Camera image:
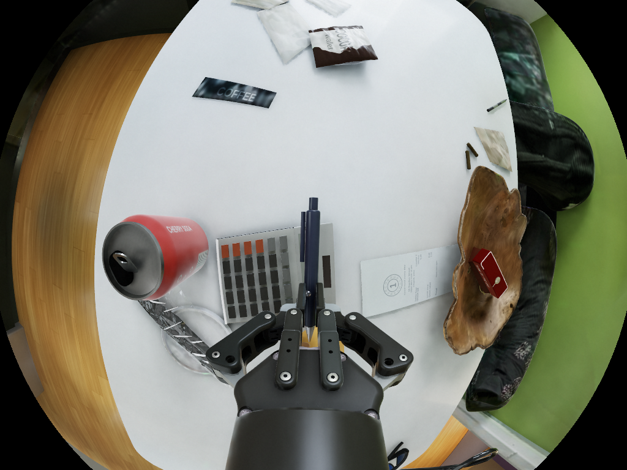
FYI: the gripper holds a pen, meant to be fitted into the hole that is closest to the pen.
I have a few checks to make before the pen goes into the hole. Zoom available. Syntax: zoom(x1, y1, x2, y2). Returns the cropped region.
zoom(240, 300, 340, 400)
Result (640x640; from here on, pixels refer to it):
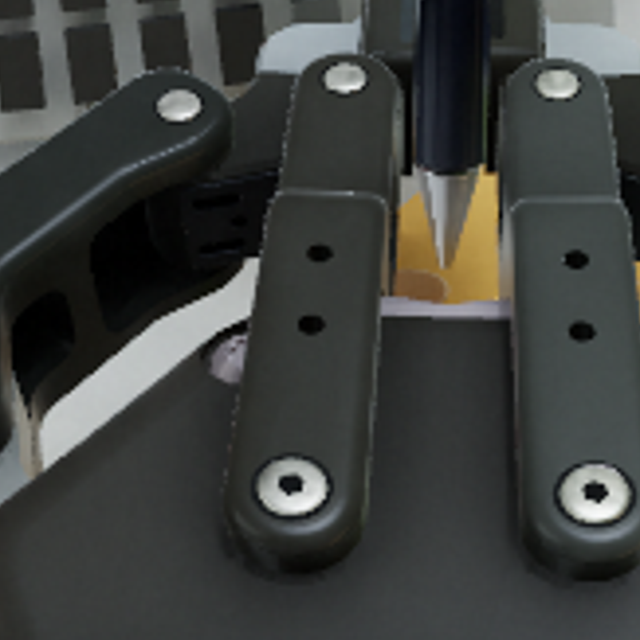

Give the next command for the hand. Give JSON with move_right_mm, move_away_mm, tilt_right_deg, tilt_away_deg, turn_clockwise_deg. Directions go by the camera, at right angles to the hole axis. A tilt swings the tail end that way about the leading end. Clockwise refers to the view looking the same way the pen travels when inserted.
{"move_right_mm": -7.4, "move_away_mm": 3.0, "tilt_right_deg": -7, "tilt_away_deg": 0, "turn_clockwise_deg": 0}
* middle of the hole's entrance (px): (400, 293)
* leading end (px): (445, 266)
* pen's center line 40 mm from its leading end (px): (451, 33)
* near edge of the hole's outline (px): (402, 317)
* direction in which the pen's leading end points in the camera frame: [-0.03, 1.00, 0.06]
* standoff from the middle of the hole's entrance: 6 mm
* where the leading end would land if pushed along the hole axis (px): (448, 298)
